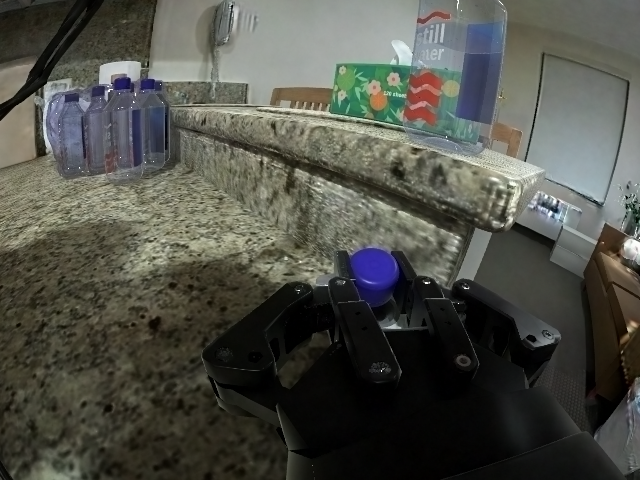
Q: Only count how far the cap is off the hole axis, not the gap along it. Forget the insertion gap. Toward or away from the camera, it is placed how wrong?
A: Too much toward the camera
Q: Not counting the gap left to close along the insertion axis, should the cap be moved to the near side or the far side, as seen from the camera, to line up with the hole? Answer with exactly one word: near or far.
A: far
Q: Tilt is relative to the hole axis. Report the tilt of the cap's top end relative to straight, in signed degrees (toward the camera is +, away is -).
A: +19.2°
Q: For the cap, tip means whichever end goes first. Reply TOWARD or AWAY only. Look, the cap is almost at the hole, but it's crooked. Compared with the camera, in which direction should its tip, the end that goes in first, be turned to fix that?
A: TOWARD
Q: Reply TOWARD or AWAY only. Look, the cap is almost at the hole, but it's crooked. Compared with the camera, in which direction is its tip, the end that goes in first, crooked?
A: AWAY
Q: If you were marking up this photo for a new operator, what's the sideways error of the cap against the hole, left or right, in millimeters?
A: Left, 5.6 mm
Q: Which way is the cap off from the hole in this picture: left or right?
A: left
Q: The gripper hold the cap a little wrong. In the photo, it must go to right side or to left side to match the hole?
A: Right side
